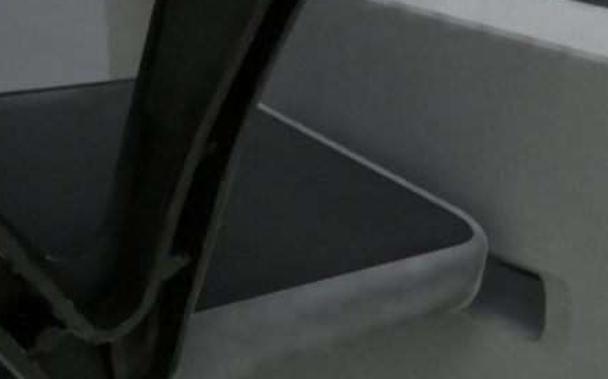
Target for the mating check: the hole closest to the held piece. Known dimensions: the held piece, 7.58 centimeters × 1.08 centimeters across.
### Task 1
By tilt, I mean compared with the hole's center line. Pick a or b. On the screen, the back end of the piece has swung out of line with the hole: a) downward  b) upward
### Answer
b
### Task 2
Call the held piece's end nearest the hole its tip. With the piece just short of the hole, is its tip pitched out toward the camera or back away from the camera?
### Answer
Back away from the camera
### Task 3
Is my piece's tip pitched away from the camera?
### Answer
Yes.
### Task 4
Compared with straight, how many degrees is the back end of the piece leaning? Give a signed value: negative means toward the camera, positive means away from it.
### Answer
-4.4°
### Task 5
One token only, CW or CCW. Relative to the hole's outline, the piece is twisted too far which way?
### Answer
CW
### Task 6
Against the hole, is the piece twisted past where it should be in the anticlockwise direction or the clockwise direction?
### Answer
clockwise
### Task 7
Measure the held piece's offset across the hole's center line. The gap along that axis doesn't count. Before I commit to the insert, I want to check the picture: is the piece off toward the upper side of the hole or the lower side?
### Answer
It's off toward the upper side in the picture.
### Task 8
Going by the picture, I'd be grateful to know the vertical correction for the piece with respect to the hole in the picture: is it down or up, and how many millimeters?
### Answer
Down, 11.2 mm
